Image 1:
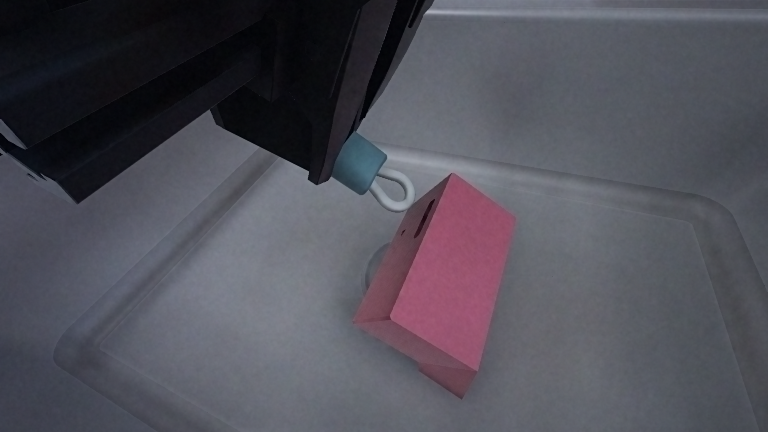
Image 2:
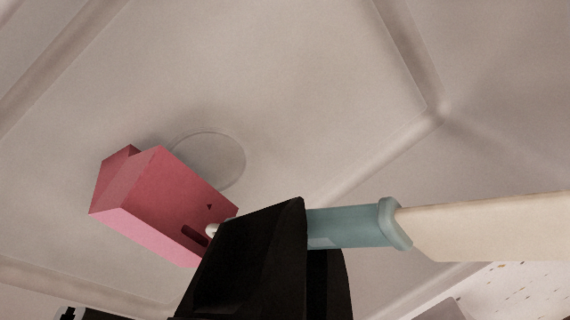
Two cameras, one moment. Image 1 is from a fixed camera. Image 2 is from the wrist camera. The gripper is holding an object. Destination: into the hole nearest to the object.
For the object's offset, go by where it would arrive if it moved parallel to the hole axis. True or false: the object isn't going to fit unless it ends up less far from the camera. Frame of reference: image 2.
True
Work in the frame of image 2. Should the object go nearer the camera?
Yes
